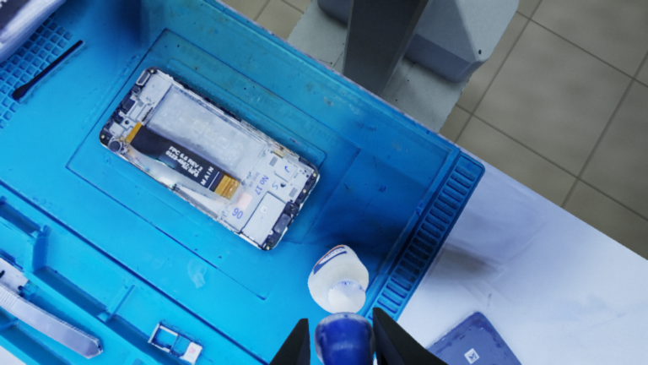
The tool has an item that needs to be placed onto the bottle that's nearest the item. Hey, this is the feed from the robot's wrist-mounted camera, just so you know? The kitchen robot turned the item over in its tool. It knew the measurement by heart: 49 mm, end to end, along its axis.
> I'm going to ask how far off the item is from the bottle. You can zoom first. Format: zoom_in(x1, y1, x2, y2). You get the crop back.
zoom_in(290, 235, 420, 365)
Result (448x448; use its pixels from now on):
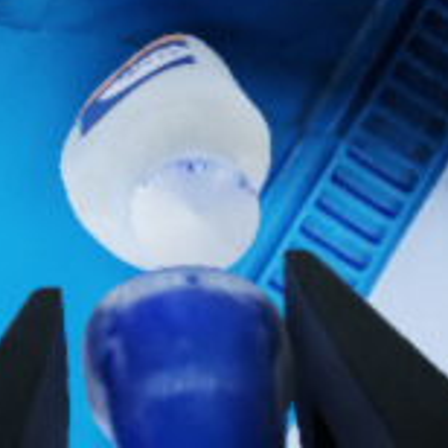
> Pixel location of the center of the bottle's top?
[194, 214]
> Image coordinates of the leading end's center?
[183, 342]
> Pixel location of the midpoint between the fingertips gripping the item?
[174, 315]
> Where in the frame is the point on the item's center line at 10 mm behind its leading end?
[196, 422]
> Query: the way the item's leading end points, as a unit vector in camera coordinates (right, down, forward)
[-0.06, -0.25, 0.97]
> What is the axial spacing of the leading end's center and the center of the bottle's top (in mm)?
25.1 mm
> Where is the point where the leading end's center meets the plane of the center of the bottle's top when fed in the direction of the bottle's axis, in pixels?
[170, 255]
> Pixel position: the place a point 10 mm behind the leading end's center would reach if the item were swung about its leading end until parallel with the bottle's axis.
[190, 390]
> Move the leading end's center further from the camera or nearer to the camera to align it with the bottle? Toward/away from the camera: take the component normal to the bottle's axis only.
Nearer
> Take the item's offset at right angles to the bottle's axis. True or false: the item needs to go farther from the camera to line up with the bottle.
False
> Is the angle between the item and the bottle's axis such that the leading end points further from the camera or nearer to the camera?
Nearer
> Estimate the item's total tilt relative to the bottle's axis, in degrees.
20°
